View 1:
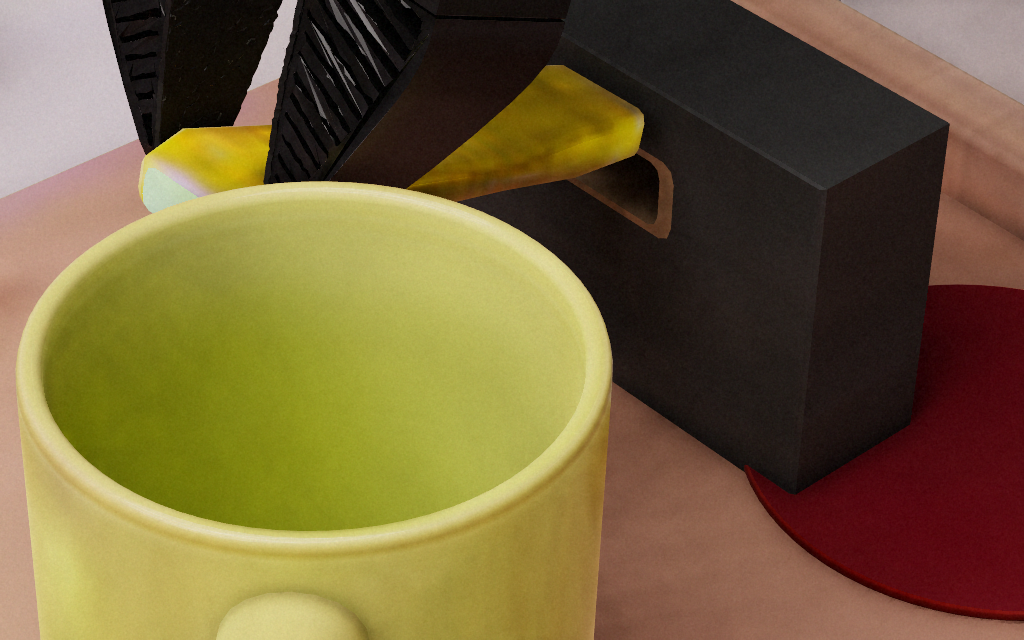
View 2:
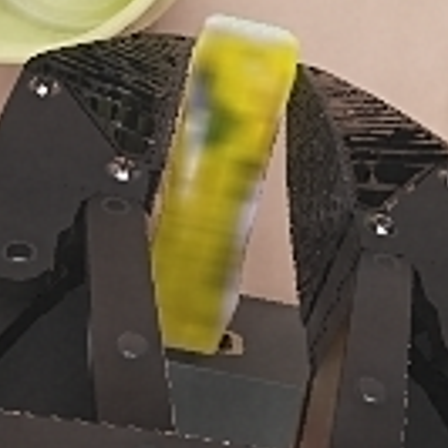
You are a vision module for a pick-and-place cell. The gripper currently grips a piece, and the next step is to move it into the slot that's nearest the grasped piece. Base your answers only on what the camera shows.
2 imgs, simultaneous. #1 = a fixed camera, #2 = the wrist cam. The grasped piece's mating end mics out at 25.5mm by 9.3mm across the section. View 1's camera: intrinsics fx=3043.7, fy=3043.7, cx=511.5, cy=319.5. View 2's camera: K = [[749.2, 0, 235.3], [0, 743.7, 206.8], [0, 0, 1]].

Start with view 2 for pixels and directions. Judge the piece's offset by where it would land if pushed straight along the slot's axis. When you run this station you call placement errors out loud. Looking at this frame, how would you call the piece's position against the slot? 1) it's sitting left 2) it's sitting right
1
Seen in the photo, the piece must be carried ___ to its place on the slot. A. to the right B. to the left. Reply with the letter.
A
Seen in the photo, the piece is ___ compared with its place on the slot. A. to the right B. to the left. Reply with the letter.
B
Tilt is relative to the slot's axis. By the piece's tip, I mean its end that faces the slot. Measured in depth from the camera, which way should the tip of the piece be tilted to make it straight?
Toward the camera
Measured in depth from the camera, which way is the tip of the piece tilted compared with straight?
Away from the camera
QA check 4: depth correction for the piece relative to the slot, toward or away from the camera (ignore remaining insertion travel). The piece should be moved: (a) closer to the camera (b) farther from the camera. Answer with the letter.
b
